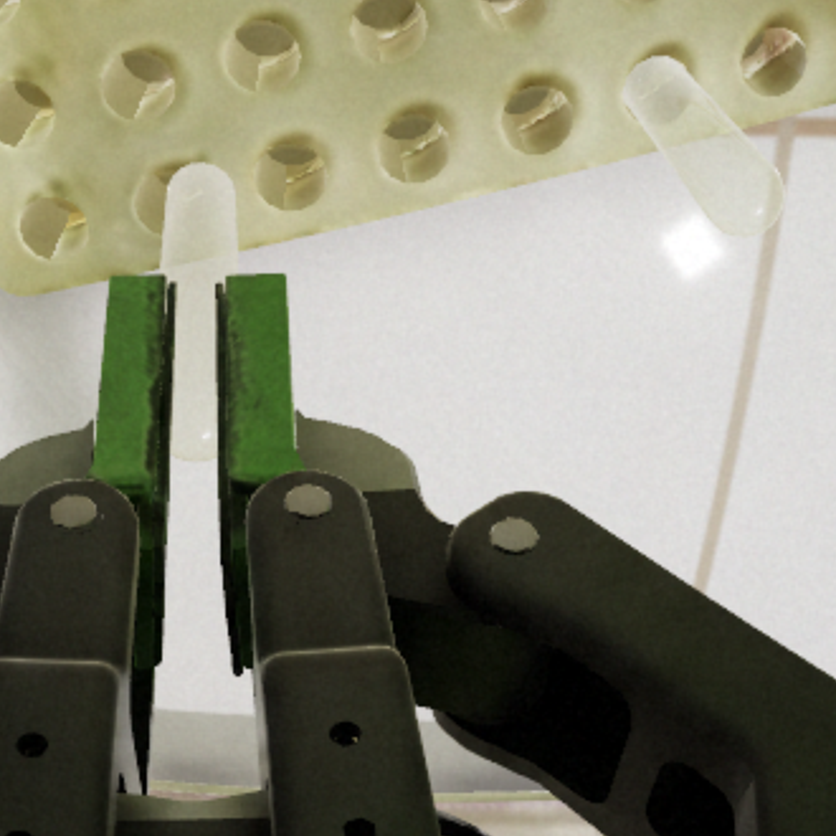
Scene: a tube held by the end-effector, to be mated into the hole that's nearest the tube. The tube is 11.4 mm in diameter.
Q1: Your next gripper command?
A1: Tilt the tube's back end 4 degrees left, pivoting on its leading end. Move the tube 4.6 mm left and 4.8 mm farther from the camera. Then guide it straight in.
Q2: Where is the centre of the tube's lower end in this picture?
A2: [200, 193]
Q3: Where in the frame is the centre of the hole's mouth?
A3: [169, 204]
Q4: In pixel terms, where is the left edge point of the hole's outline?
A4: [134, 195]
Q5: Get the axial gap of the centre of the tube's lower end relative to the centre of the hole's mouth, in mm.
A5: 3.4 mm
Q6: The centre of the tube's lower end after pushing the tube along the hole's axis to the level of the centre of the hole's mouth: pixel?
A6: [202, 185]
